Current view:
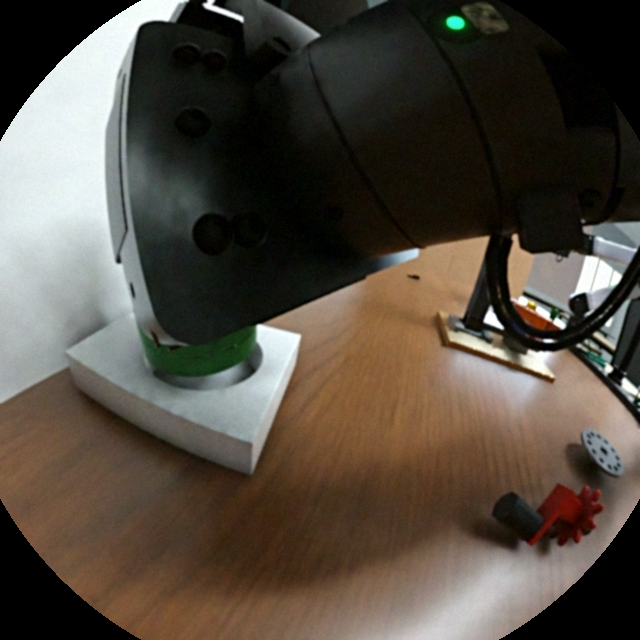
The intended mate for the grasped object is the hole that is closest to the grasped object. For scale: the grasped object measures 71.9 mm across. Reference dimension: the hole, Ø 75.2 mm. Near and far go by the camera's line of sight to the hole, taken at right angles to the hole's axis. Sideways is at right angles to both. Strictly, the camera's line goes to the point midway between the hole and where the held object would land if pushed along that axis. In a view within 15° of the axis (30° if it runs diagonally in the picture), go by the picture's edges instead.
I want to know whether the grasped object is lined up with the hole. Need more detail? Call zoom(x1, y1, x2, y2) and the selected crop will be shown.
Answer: zoom(60, 240, 290, 470)
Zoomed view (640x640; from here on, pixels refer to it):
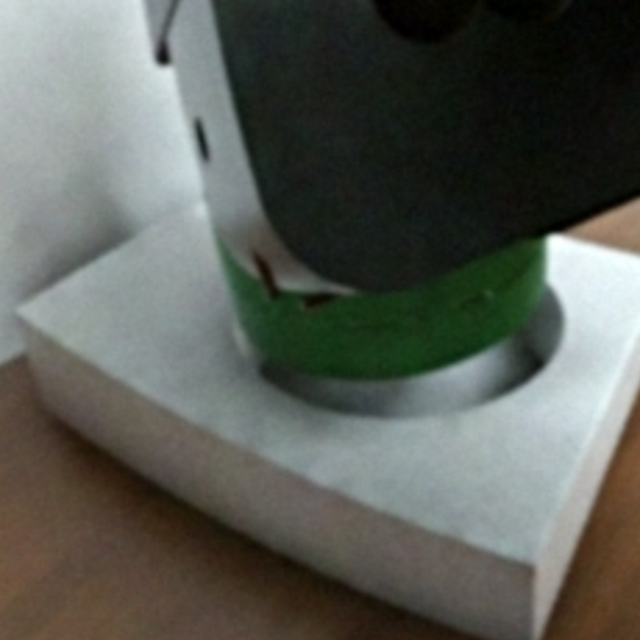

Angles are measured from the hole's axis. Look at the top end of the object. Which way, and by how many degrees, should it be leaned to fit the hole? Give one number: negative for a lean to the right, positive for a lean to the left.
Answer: -5°

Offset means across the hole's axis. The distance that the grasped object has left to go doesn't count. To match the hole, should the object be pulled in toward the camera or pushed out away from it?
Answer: Pulled in

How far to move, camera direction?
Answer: 3.1 mm toward the camera.

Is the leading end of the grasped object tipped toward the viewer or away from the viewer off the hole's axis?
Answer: Away

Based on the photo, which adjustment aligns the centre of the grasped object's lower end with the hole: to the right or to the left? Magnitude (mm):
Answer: Right, 2.7 mm

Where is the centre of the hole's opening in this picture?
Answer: (399, 306)

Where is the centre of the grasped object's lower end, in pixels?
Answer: (387, 266)

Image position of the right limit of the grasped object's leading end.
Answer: (545, 253)

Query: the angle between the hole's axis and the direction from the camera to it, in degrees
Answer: 58°

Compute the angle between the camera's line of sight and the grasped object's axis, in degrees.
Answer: 56°

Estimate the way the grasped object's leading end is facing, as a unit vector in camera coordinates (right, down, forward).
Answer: [-0.16, 0.85, 0.50]

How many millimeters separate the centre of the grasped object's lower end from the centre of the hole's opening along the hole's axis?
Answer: 8.2 mm

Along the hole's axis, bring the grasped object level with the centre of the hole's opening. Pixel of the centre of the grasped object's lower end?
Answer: (387, 298)
